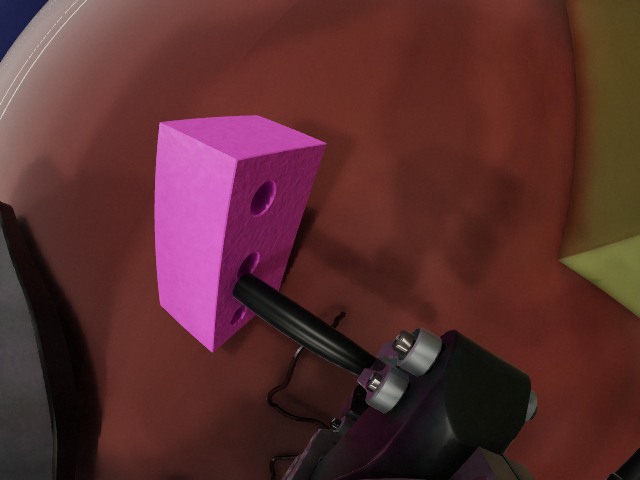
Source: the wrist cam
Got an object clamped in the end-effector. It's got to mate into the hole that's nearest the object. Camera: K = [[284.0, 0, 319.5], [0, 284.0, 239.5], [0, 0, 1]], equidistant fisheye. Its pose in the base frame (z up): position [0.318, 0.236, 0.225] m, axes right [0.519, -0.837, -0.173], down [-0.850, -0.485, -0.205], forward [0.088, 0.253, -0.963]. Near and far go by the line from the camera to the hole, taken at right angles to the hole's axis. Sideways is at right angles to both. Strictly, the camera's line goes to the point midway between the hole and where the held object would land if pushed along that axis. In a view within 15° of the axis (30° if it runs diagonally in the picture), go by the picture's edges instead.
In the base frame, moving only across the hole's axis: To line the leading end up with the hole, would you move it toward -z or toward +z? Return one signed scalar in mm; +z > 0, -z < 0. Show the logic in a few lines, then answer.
Move toward the bottom of the picture ≈ -11.9 mm, along [-0.99, 0.00, 0.17]
Move away from the viewer ≈ -5.0 mm, along [-0.17, 0.00, -0.99]
z: -11.9 × 0.17 + -5.0 × -0.99 = 2.9 mm
Answer: 2.9
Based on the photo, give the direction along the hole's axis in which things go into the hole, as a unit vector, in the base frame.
[0.00, 1.00, 0.00]
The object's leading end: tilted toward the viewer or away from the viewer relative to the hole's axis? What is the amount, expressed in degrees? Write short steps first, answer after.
If it were straight, the object would be seen about 67° from end-on
It's seen about 70° from end-on
Its back end leans 70 - 67 = 3° away from the viewer, so its leading end points toward the viewer
Answer: toward, 3°
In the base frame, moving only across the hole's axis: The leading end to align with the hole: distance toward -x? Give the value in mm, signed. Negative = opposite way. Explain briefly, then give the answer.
Move toward the bottom of the picture ≈ -11.9 mm, along [-0.99, 0.00, 0.17]
Move away from the viewer ≈ -5.0 mm, along [-0.17, 0.00, -0.99]
x: -11.9 × -0.99 + -5.0 × -0.17 = 12.6 mm
Answer: -12.6
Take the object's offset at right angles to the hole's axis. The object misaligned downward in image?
Yes
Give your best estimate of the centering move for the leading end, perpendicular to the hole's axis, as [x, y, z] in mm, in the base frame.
[12.6, 0.0, 2.9]
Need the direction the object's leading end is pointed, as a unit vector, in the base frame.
[0.01, 1.00, 0.06]
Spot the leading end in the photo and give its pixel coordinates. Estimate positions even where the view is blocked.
[241, 284]
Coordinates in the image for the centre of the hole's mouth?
[248, 266]
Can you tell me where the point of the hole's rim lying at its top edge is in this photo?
[258, 252]
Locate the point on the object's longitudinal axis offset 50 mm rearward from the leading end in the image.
[306, 328]
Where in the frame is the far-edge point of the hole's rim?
[253, 270]
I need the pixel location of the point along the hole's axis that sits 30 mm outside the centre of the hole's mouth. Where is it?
[286, 292]
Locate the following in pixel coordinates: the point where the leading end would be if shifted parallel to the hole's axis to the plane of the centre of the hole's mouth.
[240, 283]
